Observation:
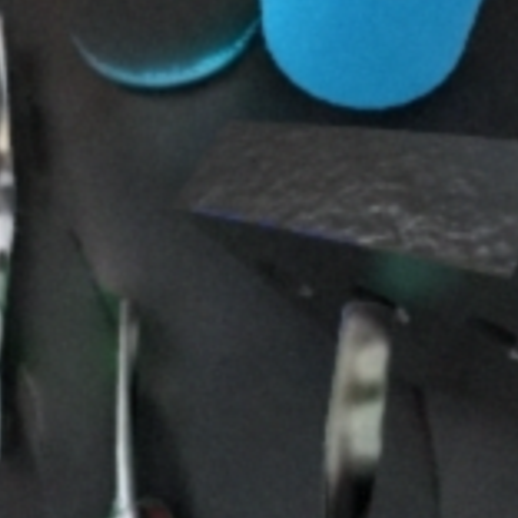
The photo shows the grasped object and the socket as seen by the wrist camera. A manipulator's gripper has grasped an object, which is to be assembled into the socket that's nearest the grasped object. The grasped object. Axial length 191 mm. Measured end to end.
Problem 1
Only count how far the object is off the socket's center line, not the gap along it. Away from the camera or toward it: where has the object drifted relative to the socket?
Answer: Toward it
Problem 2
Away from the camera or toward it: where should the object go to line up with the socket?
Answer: Away from it
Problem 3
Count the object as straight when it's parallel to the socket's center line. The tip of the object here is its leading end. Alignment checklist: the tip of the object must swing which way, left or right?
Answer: right
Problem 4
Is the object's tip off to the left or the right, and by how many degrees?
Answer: The left, 22°
